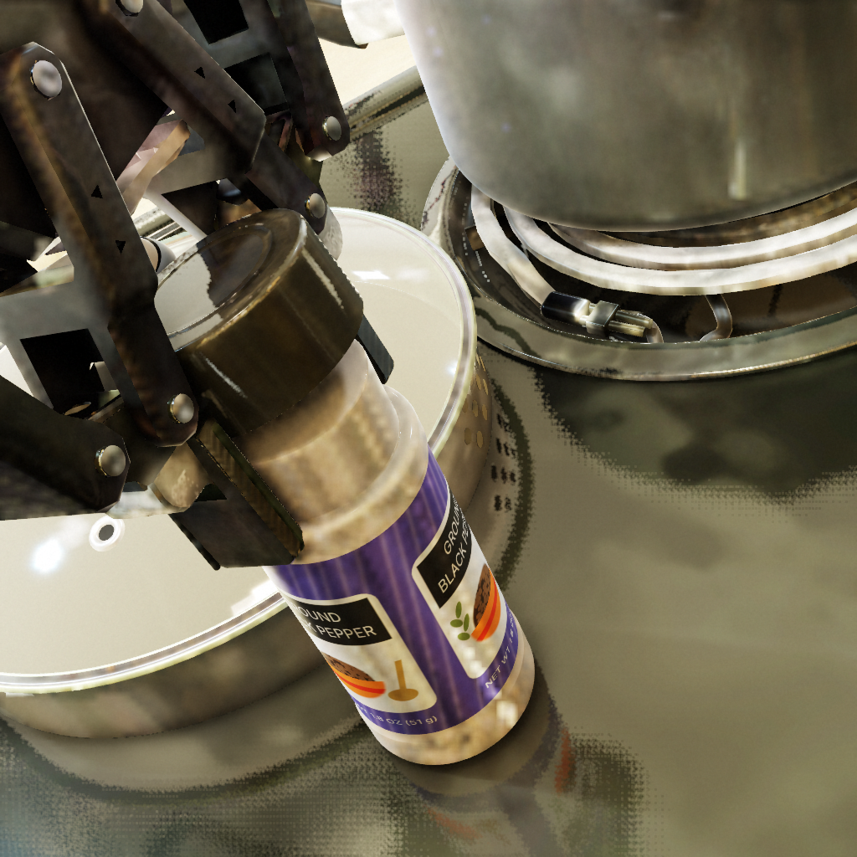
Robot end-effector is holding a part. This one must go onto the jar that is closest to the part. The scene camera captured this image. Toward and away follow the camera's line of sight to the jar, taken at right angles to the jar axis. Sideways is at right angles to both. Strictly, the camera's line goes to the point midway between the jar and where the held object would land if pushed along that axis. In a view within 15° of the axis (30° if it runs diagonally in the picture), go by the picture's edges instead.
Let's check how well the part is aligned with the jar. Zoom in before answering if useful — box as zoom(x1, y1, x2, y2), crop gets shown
zoom(160, 300, 480, 620)
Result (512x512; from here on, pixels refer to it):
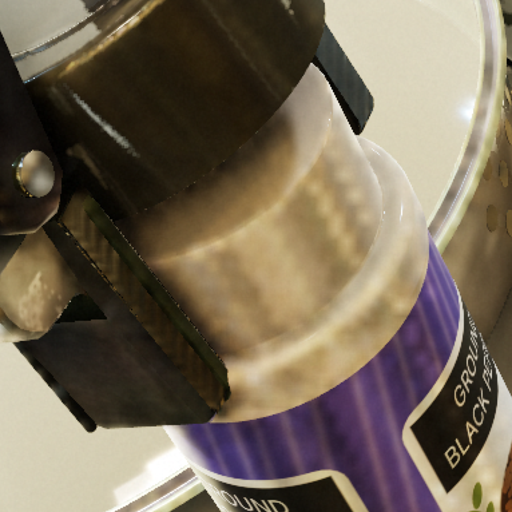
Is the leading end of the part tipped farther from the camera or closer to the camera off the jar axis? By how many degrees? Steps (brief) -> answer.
Leading end at (174, 96)
10 mm back along its center line: (126, 37)
If it were straight, that would be at (139, 36)
The difference has a component of 6.8 px farther from the camera
At about 4.49 px/mm, that's 6.8 / 4.49 = 1.5 mm
Its back end leans asin(1.5 / 10) = 9° that way, so its leading end points closer to the camera
So: Closer, 9°
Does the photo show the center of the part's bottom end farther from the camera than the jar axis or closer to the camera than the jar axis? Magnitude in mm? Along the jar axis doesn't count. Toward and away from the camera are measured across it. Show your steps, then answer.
Leading end at (174, 96), jar at (188, 147)
Gap along the axis ≈ 6.4 mm
Pushed straight on, it lands at (195, 133)
Its miss has a component of 9.3 px farther from the camera
Scale that way ≈ 4.69 px/mm
Offset = 9.3 / 4.69 = 2.0 mm
So: Farther, 2.0 mm
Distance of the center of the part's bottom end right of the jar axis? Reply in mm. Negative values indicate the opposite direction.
+1.6
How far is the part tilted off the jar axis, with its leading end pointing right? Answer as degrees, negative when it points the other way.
+8
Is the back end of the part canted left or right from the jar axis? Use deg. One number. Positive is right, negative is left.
-8
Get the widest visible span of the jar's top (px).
308 px
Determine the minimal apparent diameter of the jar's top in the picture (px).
180 px
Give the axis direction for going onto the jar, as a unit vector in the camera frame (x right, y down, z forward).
[0.33, 0.69, 0.65]
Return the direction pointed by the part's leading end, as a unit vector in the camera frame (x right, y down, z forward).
[0.50, 0.68, 0.54]
